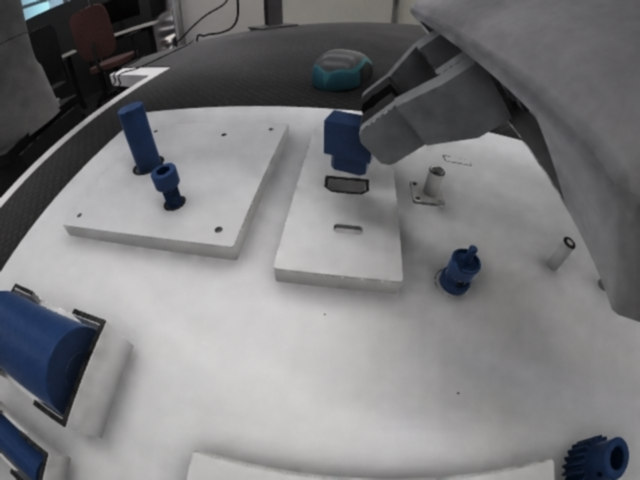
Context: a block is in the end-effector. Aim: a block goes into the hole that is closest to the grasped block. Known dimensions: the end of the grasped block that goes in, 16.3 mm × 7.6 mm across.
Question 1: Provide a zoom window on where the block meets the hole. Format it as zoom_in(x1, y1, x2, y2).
zoom_in(250, 110, 380, 240)
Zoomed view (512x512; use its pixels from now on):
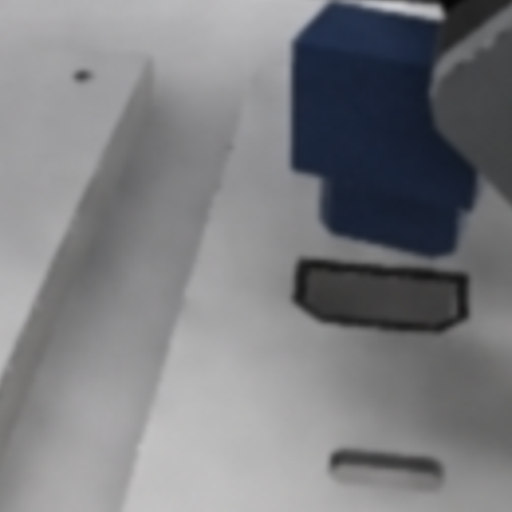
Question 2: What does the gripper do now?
Roll the block 15° counterclockwise, as seen from its rear end. Then slide it straight in.
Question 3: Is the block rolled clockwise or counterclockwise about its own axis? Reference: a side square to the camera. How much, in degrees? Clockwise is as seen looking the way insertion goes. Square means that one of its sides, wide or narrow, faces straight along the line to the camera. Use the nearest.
15° clockwise
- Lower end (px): (390, 228)
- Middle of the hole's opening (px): (381, 295)
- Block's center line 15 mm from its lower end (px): (399, 116)
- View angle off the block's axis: 56°
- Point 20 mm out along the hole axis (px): (394, 153)
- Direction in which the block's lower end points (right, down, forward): [0.00, 0.66, 0.75]
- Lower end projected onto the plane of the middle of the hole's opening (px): (384, 294)
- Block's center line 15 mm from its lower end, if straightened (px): (401, 116)
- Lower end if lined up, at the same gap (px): (388, 229)
